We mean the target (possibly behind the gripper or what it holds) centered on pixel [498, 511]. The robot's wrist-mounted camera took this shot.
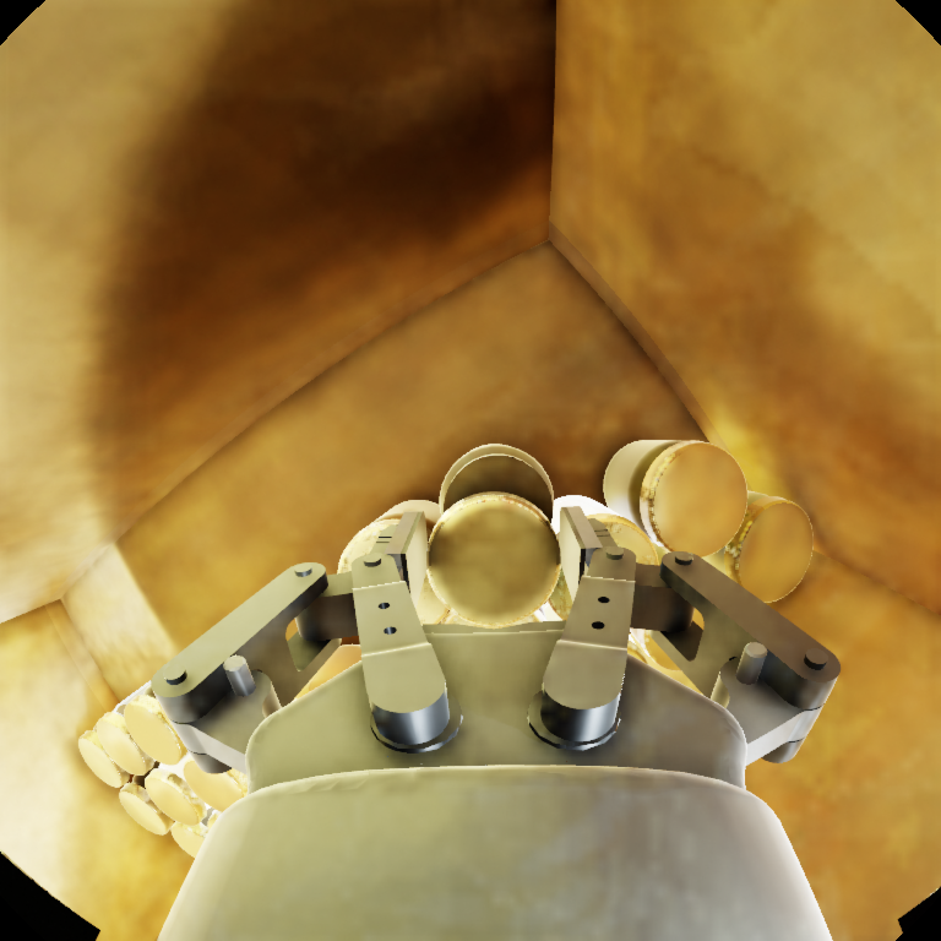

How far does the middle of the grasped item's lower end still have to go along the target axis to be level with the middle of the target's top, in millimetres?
Can't tell exactly from nearly end-on: about 0 to 14 mm. A look from the side would settle it.

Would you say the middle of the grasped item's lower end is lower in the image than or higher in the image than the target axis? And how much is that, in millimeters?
Lower, 17 mm

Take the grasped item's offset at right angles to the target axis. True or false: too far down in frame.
True

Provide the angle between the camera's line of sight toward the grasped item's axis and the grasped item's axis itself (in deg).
12°

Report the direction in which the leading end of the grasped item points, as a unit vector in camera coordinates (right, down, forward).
[0.05, -0.01, 1.00]

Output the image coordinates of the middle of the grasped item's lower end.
(493, 557)

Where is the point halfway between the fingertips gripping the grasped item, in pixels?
(493, 538)

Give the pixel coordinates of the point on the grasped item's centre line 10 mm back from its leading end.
(493, 563)

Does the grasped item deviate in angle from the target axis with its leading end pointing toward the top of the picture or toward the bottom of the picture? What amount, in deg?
Down, 3°

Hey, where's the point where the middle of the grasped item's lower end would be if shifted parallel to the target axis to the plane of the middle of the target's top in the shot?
(493, 554)

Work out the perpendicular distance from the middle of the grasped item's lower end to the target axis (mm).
17 mm
